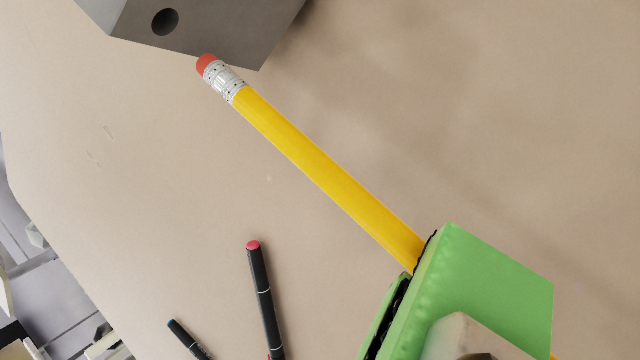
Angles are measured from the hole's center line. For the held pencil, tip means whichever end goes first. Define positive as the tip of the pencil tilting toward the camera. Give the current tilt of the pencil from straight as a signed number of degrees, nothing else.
-7
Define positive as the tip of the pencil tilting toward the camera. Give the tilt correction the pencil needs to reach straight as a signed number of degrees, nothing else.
7
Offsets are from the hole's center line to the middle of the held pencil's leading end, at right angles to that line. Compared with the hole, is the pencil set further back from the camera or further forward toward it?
Further back
